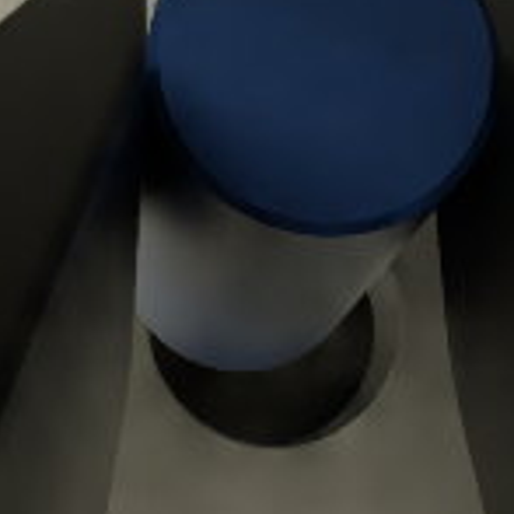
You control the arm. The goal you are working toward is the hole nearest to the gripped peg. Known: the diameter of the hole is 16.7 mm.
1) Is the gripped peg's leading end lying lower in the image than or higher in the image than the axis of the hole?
Higher
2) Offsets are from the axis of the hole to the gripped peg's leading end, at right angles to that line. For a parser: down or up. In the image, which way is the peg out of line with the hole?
up
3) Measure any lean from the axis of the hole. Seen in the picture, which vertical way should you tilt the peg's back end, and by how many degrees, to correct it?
Down, 4.9°
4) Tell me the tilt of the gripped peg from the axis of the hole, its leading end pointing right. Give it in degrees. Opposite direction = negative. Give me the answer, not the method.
-1.2
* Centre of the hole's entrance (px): (274, 316)
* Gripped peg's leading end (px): (239, 251)
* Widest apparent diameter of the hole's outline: 255 px
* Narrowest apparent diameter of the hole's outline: 247 px
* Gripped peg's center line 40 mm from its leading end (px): (303, 106)
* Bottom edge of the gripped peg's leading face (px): (241, 372)
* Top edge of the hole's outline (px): (271, 190)
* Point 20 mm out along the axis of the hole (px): (300, 295)
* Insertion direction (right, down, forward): [0.00, 0.23, 0.97]
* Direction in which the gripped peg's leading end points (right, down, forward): [-0.02, 0.31, 0.95]
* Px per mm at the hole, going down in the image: 15.1
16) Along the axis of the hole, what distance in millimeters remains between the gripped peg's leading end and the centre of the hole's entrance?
Can't tell exactly when looking along the axis: about 0 to 10 mm. A side view would settle it.
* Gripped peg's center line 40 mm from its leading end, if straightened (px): (288, 176)
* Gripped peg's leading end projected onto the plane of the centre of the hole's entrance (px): (238, 253)
